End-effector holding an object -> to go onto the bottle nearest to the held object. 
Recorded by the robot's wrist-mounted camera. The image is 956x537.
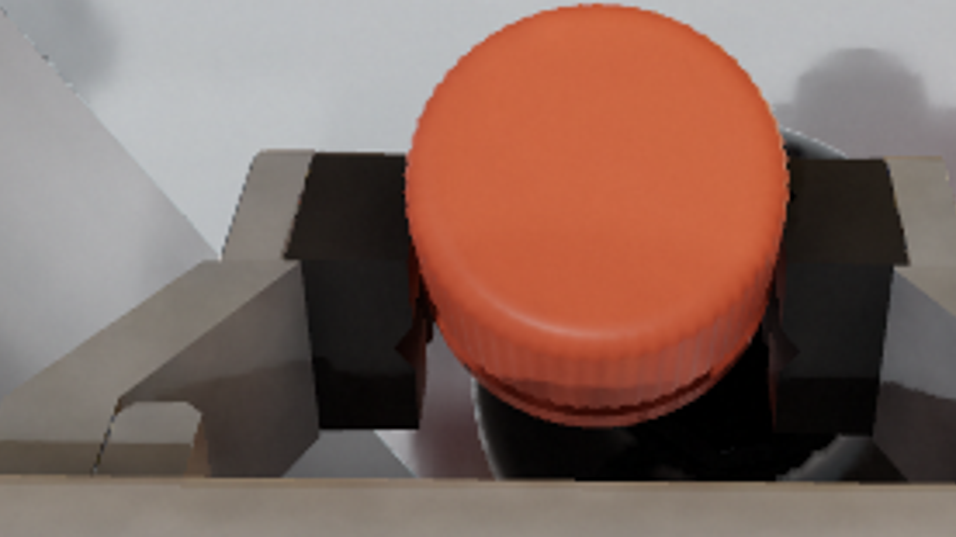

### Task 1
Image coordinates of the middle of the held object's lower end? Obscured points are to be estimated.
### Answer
(598, 253)
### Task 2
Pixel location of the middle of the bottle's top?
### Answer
(745, 329)
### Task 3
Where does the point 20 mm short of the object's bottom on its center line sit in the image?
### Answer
(596, 172)
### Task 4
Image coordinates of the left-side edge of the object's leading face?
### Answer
(423, 253)
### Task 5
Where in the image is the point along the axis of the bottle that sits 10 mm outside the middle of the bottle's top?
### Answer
(751, 321)
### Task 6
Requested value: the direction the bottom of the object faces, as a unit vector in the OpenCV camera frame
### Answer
[0.00, 0.41, 0.91]
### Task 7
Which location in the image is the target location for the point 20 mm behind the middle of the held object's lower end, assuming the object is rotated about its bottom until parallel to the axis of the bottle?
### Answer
(590, 223)
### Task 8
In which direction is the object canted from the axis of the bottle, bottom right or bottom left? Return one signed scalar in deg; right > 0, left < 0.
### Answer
-1
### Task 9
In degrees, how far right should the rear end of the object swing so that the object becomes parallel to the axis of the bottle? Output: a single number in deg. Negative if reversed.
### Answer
-1
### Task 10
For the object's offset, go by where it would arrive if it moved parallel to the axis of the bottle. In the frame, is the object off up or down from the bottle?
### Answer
up
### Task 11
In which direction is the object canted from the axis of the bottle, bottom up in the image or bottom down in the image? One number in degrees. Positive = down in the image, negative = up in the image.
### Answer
11
